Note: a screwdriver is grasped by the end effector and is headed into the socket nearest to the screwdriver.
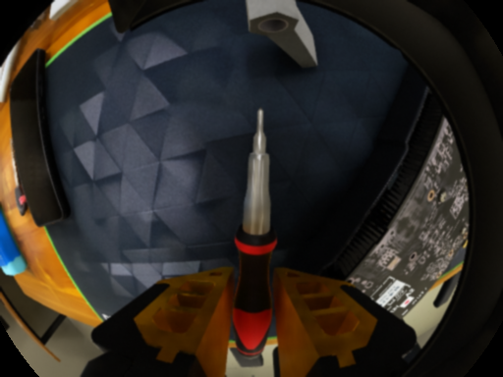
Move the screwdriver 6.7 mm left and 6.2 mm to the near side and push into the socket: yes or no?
No. That move goes the wrong way. Tilt the screwdriver's tail end 7° right, pivoting on its leading end. Shift the screwdriver 6.7 mm right and 6.2 mm to the near side. Then guide it straight in.

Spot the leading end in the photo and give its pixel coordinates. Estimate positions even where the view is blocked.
(260, 107)

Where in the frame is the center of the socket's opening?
(273, 25)

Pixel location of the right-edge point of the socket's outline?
(286, 25)

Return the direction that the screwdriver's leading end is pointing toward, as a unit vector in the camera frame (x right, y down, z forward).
[0.03, -0.96, -0.27]

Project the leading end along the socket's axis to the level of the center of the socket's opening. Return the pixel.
(253, 36)

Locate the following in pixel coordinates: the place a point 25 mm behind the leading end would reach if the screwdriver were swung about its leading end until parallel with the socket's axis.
(266, 182)
